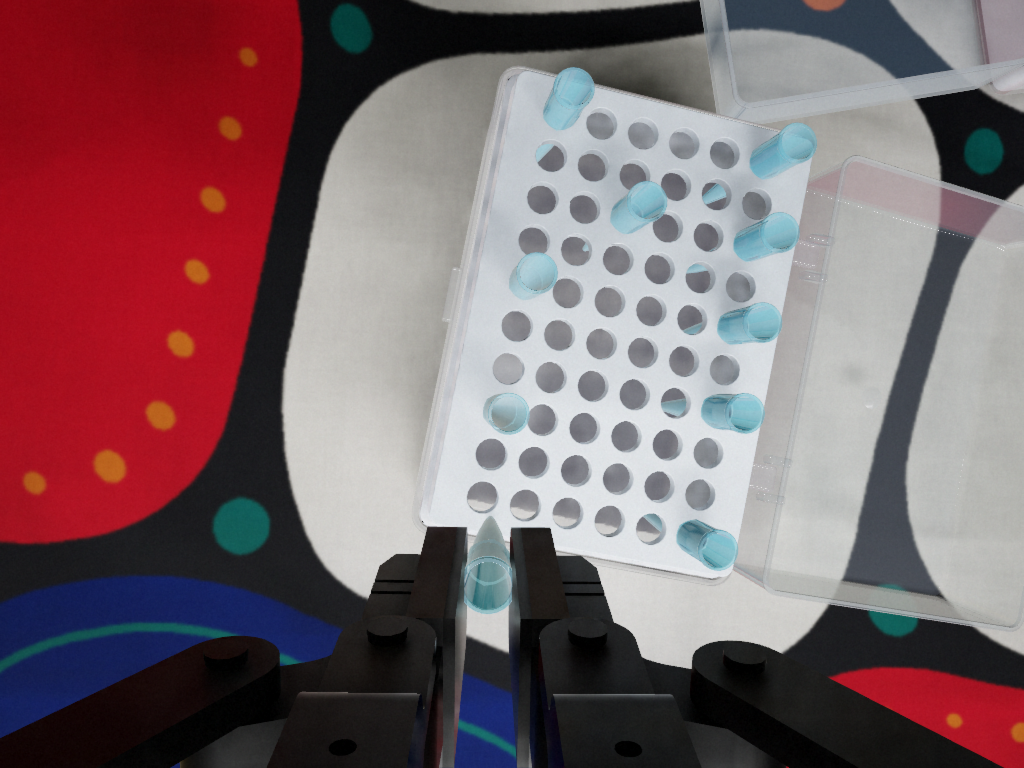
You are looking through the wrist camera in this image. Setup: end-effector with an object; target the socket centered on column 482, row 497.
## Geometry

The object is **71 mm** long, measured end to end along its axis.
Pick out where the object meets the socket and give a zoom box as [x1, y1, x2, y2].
[420, 470, 560, 610]
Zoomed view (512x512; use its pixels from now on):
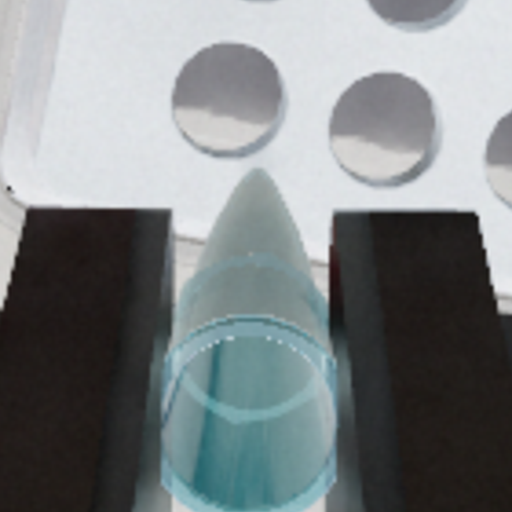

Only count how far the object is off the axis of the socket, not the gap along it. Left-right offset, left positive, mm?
-1.8 mm

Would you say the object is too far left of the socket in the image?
No

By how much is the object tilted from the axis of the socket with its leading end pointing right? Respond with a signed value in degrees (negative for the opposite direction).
+5.7

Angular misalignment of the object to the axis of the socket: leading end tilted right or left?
right

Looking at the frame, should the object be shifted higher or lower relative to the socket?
Higher

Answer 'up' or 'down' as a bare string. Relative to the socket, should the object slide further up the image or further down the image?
up
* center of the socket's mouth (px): [230, 99]
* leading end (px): [257, 178]
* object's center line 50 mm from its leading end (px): [252, 328]
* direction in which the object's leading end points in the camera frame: [-0.02, 0.00, 1.00]

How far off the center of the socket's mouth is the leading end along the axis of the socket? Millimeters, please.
Can't tell exactly from nearly end-on: roughly 0 to 16 mm. A look from the side would settle it.
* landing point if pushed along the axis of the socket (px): [256, 177]
